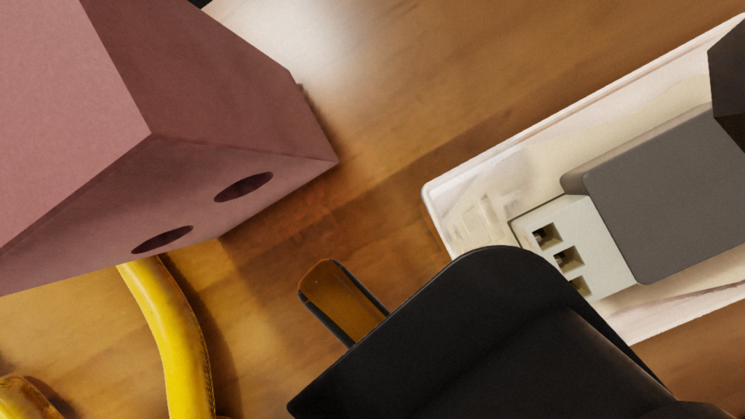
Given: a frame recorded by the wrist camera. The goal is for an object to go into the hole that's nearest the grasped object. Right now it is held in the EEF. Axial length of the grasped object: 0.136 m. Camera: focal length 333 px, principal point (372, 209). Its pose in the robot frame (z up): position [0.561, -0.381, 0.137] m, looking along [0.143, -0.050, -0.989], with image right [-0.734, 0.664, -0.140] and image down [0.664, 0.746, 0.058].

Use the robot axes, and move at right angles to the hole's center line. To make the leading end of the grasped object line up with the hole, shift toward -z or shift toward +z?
+z
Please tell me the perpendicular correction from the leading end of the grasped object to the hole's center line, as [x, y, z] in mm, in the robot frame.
[3.5, -0.8, 3.3]
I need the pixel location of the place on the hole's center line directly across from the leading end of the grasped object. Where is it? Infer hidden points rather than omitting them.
(294, 278)
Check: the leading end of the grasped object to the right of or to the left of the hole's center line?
right
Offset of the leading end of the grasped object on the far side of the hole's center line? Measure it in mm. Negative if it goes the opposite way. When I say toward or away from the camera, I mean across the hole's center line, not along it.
1.5
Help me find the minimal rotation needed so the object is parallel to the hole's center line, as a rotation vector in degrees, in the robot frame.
[7, -2, -14]
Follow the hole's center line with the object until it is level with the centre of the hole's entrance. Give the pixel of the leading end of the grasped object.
(260, 181)
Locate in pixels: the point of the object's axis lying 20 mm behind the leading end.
(356, 316)
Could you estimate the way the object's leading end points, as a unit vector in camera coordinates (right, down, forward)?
[-0.69, -0.72, -0.07]
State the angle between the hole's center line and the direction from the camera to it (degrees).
76 deg
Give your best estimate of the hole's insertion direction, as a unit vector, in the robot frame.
[-0.22, -0.98, 0.00]
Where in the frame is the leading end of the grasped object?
(309, 269)
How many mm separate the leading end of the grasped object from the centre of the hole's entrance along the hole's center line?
30.0 mm
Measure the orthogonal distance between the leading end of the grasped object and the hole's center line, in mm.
4.9 mm
